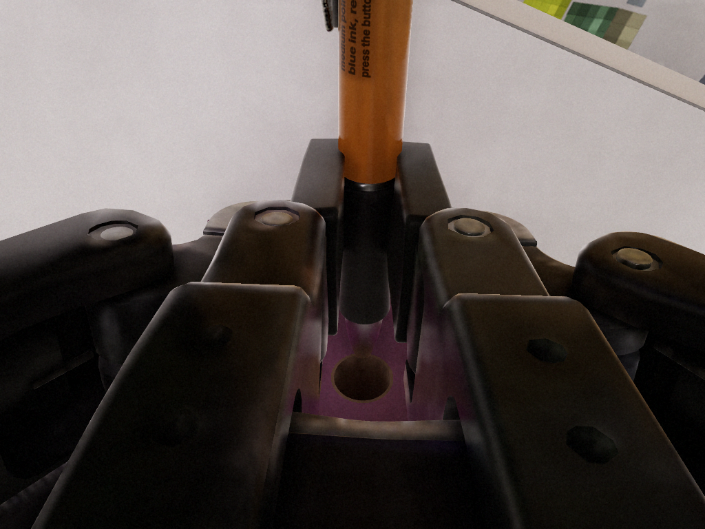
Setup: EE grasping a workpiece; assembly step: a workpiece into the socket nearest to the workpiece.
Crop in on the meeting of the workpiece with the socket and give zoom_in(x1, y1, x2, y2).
zoom_in(270, 190, 520, 440)
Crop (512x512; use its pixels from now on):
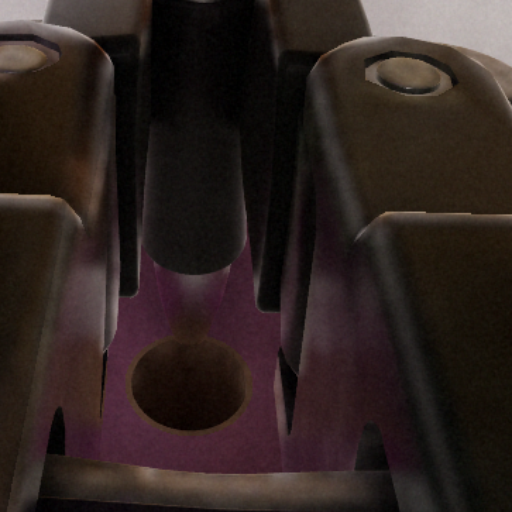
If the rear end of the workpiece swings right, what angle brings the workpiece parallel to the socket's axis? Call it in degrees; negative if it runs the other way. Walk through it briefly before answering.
Leading end at (189, 335)
30 mm back along its center line: (196, 150)
If it were straight, that would be at (196, 148)
The difference has a component of 0.2 px left
At about 9.47 px/mm, that's 0.2 / 9.47 = 0.0 mm
Its rear end leans asin(0.0 / 30) = 0° that way
Answer: 0
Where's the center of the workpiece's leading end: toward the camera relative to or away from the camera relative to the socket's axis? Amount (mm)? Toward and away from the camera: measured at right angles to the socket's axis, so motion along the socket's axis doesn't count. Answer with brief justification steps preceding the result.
Leading end at (189, 335), socket at (189, 382)
Gap along the axis ≈ 4.3 mm
Pushed straight in, it lands at (188, 358)
Its miss has a component of 24.2 px away from the camera
Scale that way ≈ 6.4 px/mm
Offset = 24.2 / 6.4 = 3.8 mm
Answer: Away, 3.8 mm
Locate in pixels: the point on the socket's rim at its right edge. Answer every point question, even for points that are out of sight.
(246, 385)
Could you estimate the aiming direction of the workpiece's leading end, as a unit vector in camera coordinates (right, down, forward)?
[-0.01, 0.76, 0.65]
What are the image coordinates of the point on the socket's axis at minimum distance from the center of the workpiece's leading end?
(189, 360)
